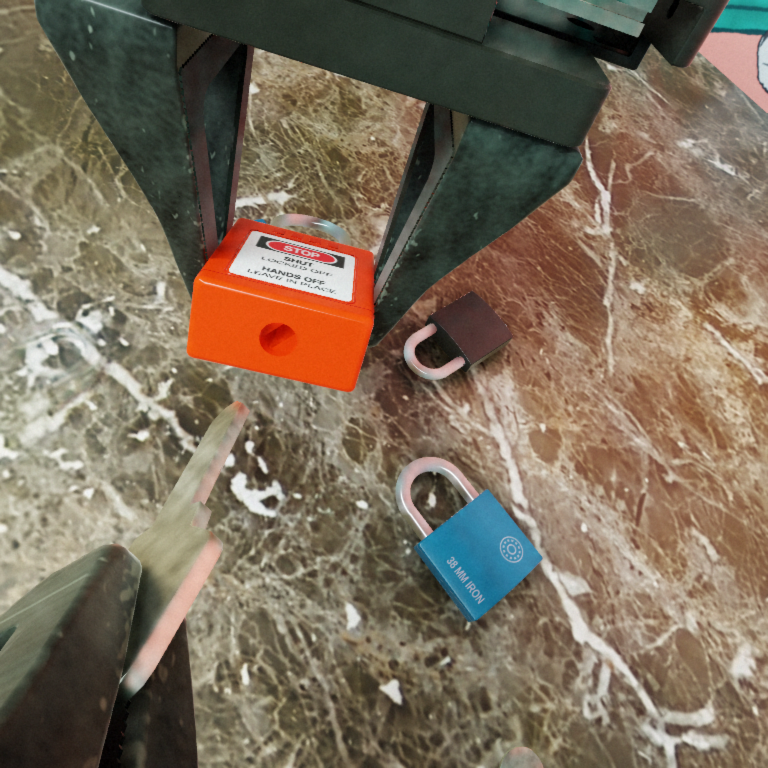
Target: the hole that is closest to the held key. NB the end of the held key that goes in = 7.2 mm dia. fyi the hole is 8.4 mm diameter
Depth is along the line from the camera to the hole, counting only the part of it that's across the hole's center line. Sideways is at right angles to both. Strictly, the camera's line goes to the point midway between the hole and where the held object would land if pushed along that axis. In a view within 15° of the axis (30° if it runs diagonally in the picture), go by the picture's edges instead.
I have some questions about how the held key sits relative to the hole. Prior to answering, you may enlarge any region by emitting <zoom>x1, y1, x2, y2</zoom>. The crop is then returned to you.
<zoom>80, 290, 400, 610</zoom>
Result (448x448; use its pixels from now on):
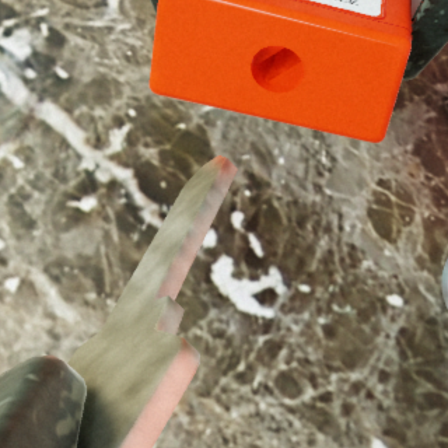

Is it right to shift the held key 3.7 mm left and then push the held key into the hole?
Not yet. That move goes the wrong way. Tilt the held key's tail end 5° right, pivoting on its leading end. Shift the held key 3.7 mm right. Then push it straight in.

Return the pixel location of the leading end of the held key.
(217, 165)

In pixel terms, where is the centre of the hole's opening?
(277, 69)

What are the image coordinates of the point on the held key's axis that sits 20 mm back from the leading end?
(164, 264)

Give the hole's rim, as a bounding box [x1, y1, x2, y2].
[250, 45, 304, 92]

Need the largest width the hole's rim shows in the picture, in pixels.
54

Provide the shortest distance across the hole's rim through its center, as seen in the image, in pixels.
46

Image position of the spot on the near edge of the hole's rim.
(285, 47)

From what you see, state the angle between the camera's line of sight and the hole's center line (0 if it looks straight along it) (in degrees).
29

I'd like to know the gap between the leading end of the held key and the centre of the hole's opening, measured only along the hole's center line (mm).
28.3

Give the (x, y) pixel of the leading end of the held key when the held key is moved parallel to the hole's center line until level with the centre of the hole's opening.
(254, 63)

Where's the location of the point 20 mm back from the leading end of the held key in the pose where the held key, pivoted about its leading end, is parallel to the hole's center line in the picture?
(178, 272)

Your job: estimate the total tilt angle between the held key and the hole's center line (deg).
5
